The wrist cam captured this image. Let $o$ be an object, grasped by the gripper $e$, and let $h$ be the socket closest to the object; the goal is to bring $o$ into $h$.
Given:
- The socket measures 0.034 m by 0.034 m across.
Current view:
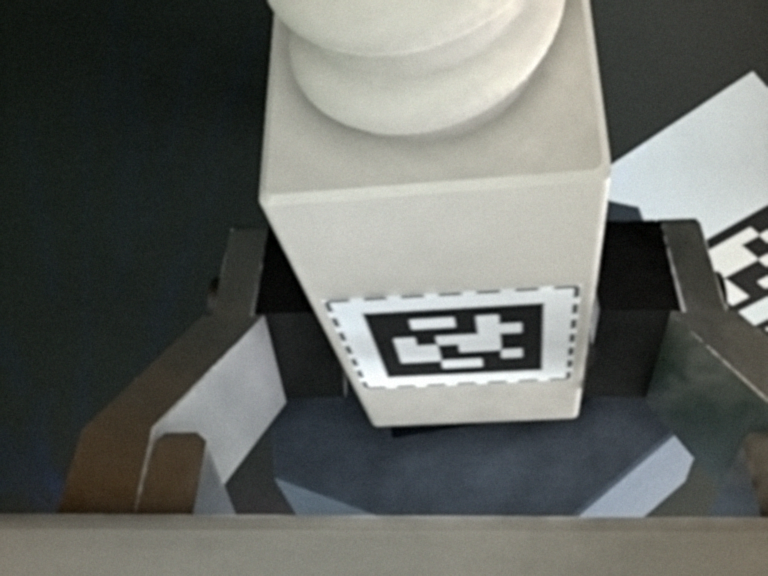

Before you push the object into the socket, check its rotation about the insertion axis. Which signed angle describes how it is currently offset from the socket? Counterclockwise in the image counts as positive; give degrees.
-8°
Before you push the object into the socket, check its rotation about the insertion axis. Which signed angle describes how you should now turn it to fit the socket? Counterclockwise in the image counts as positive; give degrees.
+8°
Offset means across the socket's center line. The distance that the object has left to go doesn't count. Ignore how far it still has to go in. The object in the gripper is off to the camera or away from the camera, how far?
To the camera, 6.3 mm.
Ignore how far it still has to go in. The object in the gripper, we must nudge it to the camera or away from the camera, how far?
Away from the camera, 6.3 mm.
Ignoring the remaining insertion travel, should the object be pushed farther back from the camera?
Yes.
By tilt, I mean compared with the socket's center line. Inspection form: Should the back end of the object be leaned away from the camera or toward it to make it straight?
The back end should be leaned 7° away from the camera.
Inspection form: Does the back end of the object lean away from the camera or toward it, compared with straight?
The back end leans 7° toward the camera.
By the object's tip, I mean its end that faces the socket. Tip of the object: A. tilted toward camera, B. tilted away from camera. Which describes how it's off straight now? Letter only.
B
